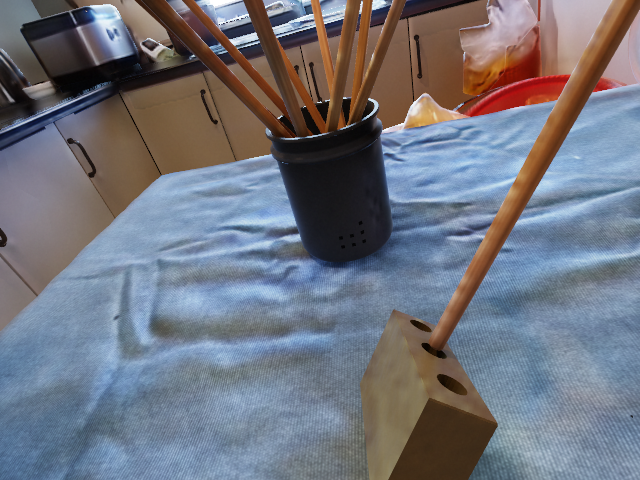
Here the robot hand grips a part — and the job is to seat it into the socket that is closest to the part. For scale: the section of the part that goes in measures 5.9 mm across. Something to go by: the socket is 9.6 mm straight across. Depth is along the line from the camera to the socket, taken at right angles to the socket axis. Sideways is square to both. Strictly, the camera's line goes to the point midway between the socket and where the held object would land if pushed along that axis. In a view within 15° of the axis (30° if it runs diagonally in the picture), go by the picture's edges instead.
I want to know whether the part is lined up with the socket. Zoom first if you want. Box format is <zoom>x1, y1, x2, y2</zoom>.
<zoom>390, 280, 490, 380</zoom>
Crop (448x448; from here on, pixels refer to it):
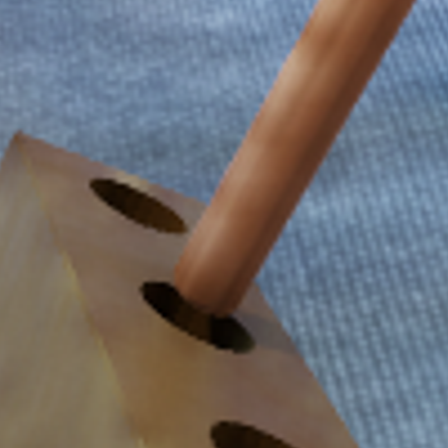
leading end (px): (198, 301)
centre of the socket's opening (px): (196, 316)
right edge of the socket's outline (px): (254, 347)
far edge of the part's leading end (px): (205, 289)
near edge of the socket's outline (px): (187, 334)
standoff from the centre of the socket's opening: 0.9 mm
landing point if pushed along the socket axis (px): (194, 310)
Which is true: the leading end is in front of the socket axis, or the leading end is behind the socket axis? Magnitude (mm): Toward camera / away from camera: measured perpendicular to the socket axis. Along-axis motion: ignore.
behind, 1.0 mm
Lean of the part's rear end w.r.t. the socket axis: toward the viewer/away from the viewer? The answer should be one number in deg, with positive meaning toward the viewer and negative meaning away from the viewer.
4.3
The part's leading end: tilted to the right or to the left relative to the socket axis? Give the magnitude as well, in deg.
left, 2.7 degrees
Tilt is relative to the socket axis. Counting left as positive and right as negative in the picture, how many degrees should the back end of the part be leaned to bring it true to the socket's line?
2.7°
